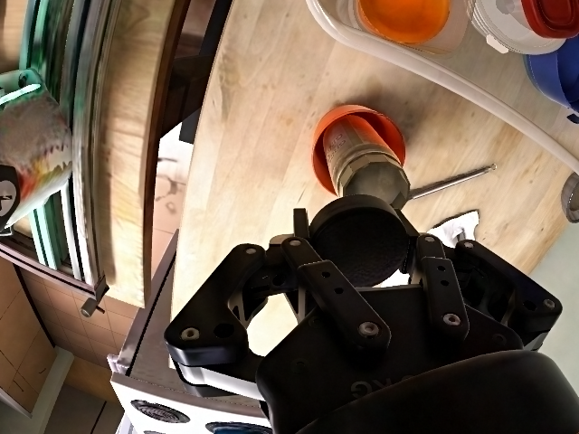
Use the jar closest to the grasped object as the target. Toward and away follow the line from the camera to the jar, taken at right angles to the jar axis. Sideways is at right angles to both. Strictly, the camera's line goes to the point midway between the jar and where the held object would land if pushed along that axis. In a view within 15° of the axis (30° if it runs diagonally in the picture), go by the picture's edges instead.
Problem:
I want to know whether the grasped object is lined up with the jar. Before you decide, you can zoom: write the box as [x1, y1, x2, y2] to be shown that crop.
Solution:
[210, 100, 420, 310]
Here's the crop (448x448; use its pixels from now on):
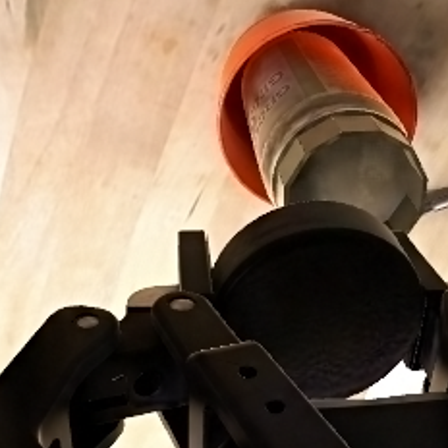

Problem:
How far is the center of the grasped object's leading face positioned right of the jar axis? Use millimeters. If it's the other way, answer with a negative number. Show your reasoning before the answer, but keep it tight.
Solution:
Leading end at (308, 291), jar at (356, 200)
Gap along the axis ≈ 31.7 mm
Pushed straight on, it lands at (287, 223)
Its miss has a component of 73.5 px left
Scale that way ≈ 3.56 px/mm
Offset = 73.5 / 3.56 = 20.6 mm
=> -20.6

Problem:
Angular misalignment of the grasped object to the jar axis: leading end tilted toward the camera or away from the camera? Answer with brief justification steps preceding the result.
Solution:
Leading end at (308, 291)
10 mm back along its center line: (316, 315)
If it were straight, that would be at (316, 318)
The difference has a component of 2.2 px toward the camera
At about 3.35 px/mm, that's 2.2 / 3.35 = 0.7 mm
Its tail end leans asin(0.7 / 10) = 4° that way, so its leading end points away from the camera
=> away
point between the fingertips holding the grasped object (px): (289, 260)
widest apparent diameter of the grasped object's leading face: 203 px
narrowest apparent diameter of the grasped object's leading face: 167 px
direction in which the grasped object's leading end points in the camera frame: [0.00, -0.48, 0.88]
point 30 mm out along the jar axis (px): (388, 260)
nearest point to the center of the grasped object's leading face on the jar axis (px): (390, 264)
